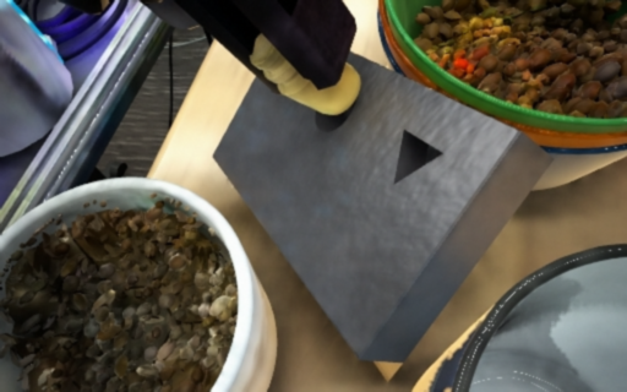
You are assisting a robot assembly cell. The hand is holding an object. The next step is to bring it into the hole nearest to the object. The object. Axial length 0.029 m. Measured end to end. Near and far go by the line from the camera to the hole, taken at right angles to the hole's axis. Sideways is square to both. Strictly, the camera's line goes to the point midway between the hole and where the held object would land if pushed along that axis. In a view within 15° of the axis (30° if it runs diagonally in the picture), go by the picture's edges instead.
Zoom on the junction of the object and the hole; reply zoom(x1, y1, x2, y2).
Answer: zoom(220, 0, 450, 230)
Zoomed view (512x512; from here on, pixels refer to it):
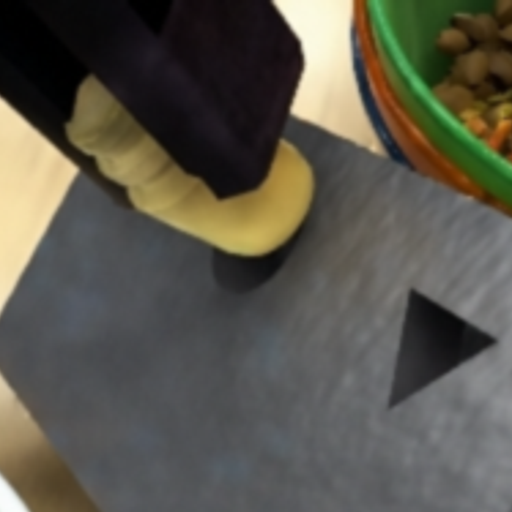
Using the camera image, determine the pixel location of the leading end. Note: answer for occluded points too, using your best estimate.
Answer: [276, 207]
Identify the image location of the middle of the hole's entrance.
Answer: [257, 232]
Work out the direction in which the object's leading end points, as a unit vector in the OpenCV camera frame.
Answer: [0.72, 0.23, 0.65]
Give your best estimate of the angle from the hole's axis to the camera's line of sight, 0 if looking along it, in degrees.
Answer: 53°
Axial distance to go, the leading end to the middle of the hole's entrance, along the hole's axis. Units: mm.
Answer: 3 mm
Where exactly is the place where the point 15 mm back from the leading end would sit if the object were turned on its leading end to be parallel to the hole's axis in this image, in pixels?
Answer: [186, 152]
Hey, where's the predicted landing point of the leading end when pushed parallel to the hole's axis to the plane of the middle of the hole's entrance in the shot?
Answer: [289, 215]
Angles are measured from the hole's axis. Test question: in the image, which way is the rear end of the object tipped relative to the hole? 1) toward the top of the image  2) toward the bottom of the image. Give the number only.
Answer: 2
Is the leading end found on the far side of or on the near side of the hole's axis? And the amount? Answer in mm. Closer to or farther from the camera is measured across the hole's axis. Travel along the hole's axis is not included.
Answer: Near side, 4 mm
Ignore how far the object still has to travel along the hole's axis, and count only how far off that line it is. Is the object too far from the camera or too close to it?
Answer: Too close to the camera, by 4 mm.
